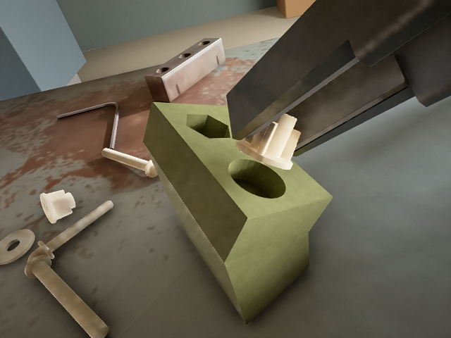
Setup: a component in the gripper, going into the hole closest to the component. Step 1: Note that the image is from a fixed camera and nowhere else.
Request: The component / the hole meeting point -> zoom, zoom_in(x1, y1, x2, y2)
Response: zoom_in(210, 90, 330, 210)
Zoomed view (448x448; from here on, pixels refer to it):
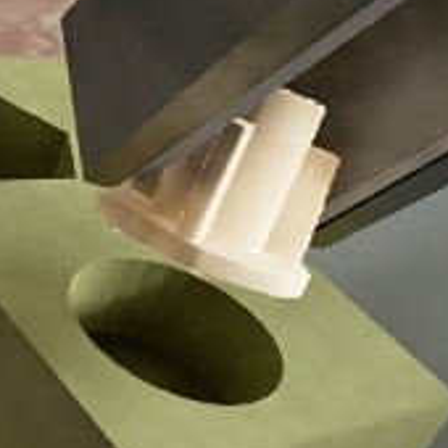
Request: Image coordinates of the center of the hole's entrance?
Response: (177, 326)
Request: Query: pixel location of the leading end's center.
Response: (195, 249)
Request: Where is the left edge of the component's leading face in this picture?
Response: (92, 204)
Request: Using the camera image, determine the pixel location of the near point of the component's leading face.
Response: (183, 267)
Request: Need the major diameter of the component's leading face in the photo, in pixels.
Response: 228
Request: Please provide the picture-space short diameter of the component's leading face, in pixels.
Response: 38
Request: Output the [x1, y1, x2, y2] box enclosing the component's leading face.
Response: [90, 203, 300, 299]
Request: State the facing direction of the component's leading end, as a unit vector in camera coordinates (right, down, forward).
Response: [-0.37, 0.89, 0.25]
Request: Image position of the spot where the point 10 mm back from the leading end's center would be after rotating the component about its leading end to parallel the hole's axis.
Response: (234, 169)
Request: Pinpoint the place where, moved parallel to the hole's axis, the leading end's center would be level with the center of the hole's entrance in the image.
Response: (164, 313)
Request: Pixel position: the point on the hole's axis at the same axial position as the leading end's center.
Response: (209, 262)
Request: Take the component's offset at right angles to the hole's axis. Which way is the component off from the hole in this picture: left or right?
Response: left
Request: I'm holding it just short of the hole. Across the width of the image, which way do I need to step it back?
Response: To the right.
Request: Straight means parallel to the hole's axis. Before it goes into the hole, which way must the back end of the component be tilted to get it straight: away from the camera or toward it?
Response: The back end must be tilted 17° toward the camera.
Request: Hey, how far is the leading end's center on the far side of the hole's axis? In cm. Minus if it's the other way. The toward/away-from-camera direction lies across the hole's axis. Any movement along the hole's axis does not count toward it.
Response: 0.14
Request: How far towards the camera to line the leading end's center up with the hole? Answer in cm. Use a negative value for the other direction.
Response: 0.14
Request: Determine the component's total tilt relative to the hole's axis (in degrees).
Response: 17
